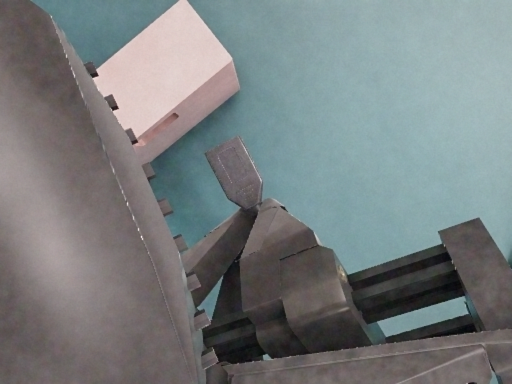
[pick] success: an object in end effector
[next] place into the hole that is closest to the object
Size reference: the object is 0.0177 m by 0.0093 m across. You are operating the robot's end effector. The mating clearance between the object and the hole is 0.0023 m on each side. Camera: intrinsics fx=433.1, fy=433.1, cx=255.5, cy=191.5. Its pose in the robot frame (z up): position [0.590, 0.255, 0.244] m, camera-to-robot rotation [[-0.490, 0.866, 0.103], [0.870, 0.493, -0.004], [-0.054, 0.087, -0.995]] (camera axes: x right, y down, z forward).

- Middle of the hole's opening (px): (157, 130)
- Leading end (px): (222, 143)
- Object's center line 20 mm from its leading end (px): (242, 184)
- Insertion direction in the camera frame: [-0.62, -0.78, -0.03]
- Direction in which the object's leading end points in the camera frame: [-0.46, -0.89, -0.04]
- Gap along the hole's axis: 22.5 mm
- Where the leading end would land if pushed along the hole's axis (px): (189, 103)
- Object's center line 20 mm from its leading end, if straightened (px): (250, 179)
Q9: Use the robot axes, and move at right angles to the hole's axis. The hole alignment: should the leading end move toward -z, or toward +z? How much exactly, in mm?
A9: 0.5 mm +z
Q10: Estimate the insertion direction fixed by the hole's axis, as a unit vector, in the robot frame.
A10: [-0.37, -0.93, 0.00]
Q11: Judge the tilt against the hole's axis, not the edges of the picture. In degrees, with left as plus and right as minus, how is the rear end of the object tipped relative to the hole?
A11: +11°
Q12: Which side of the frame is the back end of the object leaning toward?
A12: Left
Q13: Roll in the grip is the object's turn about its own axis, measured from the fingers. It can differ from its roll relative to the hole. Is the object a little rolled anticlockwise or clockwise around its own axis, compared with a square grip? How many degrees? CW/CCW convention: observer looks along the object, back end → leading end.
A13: 15 degrees clockwise
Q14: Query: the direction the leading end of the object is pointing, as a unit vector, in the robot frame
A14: [-0.55, -0.83, -0.01]
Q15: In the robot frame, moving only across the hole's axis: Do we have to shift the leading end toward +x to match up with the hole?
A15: Yes
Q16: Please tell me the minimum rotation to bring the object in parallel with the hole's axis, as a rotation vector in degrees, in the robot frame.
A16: [0, 0, 11]
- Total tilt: 12 degrees
